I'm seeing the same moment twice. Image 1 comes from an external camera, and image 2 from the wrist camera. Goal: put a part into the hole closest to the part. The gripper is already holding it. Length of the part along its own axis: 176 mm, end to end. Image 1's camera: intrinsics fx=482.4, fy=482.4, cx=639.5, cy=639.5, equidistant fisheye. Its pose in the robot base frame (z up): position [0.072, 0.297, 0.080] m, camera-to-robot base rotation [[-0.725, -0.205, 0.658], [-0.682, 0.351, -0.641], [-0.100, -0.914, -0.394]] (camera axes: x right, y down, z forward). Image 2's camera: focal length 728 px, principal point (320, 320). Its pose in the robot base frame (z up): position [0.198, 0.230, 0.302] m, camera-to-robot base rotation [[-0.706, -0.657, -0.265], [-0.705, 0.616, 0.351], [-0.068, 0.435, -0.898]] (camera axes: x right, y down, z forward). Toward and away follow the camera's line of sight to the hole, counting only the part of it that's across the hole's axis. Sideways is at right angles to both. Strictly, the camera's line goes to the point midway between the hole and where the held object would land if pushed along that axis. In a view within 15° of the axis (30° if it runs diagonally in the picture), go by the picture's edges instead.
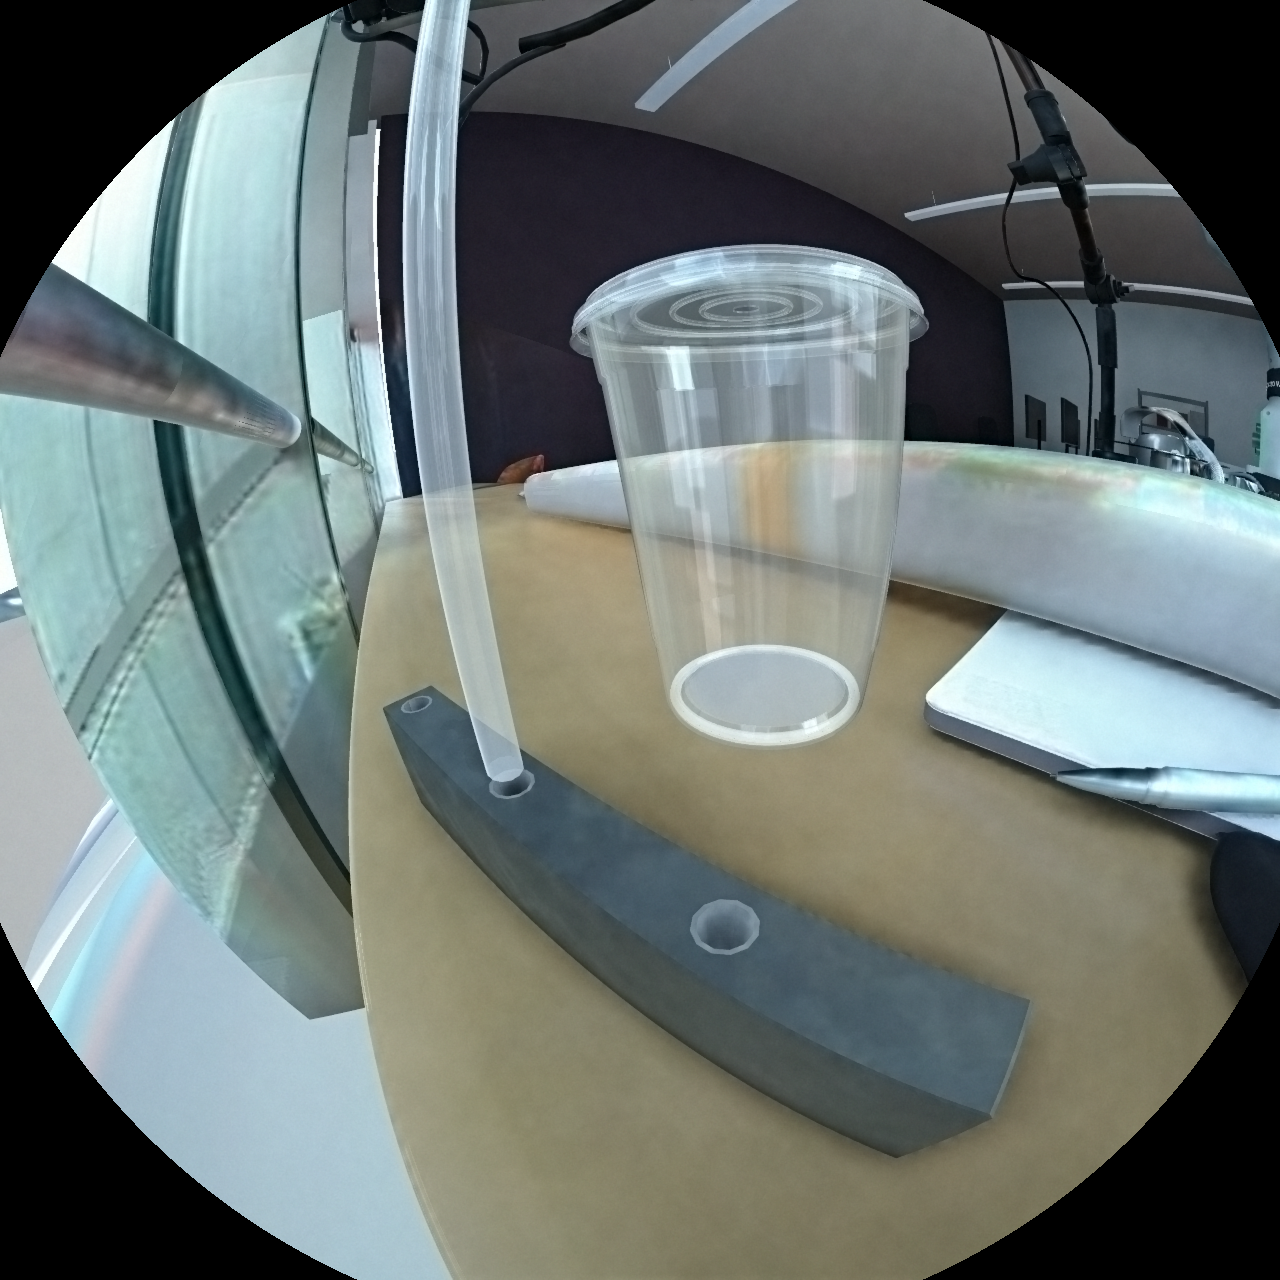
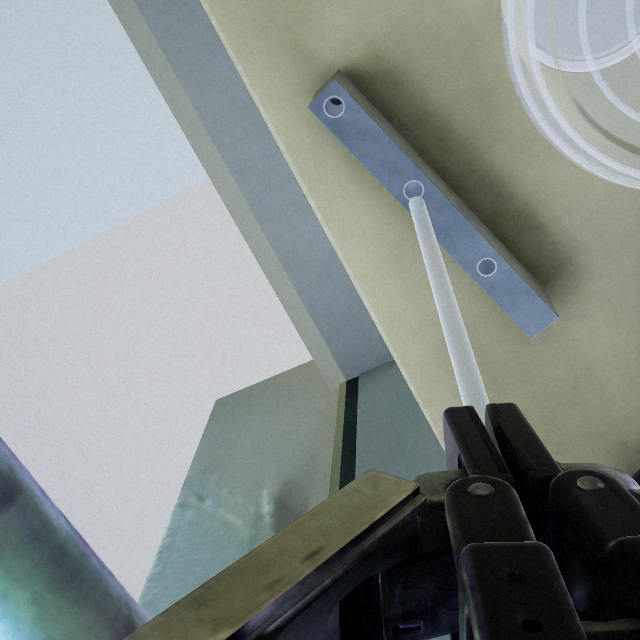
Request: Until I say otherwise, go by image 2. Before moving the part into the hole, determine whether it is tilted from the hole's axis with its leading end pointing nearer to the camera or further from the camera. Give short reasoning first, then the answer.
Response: If it were straight, the part would be seen about 17° from end-on
It's seen about 23° from end-on
Its back end leans 23 - 17 = 6° further from the camera, so its leading end points nearer to the camera
So: nearer

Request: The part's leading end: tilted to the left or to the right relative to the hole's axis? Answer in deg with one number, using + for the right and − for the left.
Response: -3

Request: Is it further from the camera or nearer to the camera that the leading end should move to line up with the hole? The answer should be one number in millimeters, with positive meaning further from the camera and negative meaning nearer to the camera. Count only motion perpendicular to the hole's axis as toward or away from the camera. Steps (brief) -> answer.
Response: Image 2: leading end at (416, 203), hole at (413, 190)
Image 1: leading end at (505, 768), hole at (511, 783)
Let g be the gap along the axis, d the offset away from image 2's camera, and s the offset to the right in image 2
s ≈ 0.3 mm
In image 2 it looks 5.0 mm out along the axis: 0.28 g + 0.96 d = 5.0
In image 1 it looks 2.5 mm out along the axis: 0.8 g - 0.59 d - 0.1 s = 2.5
Solving: g = 5.8 mm, d = 3.5 mm
So: -3.5
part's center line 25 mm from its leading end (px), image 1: (470, 624)
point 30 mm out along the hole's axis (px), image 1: (465, 615)
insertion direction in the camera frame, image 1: [0.10, 0.91, 0.39]
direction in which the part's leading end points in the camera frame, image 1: [0.03, 0.88, 0.48]
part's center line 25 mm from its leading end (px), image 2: (424, 231)
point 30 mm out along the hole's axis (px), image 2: (417, 214)
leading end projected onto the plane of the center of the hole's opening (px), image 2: (415, 199)
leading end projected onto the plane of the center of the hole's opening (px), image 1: (514, 796)

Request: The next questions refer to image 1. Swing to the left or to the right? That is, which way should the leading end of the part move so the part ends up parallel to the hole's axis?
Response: right

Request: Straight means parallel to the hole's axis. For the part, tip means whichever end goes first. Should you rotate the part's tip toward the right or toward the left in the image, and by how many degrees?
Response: Toward the right, 2°

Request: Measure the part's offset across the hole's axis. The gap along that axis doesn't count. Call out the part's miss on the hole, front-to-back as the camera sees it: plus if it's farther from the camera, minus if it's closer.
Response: -3.5 mm

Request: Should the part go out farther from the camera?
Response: Yes
